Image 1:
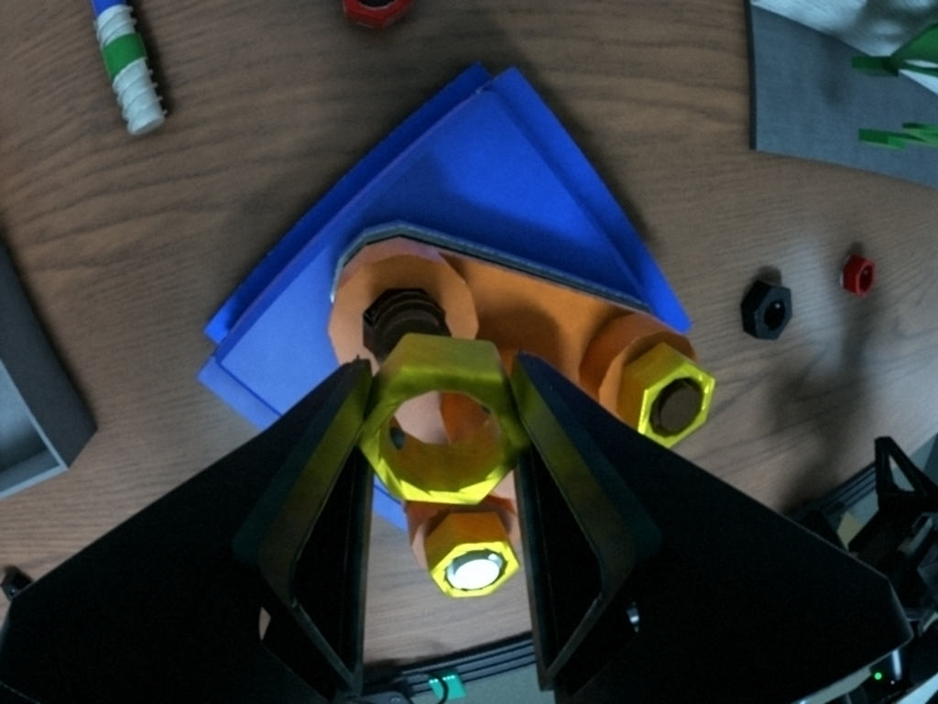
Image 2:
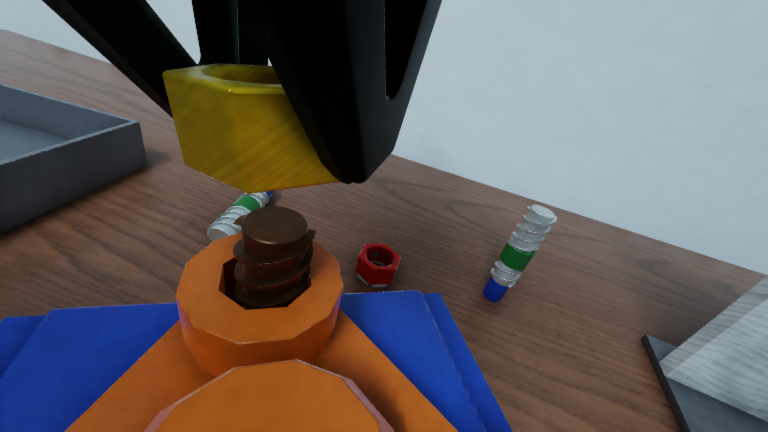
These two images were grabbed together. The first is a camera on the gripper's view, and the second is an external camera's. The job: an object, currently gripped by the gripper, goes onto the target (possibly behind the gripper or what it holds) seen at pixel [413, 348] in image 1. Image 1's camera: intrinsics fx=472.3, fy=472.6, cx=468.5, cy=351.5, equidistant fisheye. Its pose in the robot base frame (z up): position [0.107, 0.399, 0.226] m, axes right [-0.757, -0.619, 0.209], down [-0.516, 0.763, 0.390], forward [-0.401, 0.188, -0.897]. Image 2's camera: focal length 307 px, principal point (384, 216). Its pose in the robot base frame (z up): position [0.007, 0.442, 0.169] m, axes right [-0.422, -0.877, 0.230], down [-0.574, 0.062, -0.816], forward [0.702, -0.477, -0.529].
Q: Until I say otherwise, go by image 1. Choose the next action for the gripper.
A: Tilt the object's rear end 9° right, pivoting on its leading end. Move the object 2.8 mm left and 4.7 mm to the near side. Then push it straight on.
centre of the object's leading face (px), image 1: (441, 400)
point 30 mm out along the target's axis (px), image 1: (429, 408)
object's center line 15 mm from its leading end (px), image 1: (442, 441)
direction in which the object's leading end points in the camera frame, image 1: [-0.06, -0.41, 0.91]
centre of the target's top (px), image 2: (276, 222)
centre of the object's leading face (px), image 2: (281, 159)
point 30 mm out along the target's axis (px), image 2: (282, 103)
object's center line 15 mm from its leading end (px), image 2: (275, 80)
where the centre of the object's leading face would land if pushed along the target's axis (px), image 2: (277, 236)
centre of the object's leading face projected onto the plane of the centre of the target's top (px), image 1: (428, 361)
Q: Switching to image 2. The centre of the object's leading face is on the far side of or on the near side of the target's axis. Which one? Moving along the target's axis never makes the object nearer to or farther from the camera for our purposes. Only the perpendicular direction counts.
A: near side
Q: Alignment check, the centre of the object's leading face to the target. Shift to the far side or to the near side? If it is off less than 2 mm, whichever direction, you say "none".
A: far side
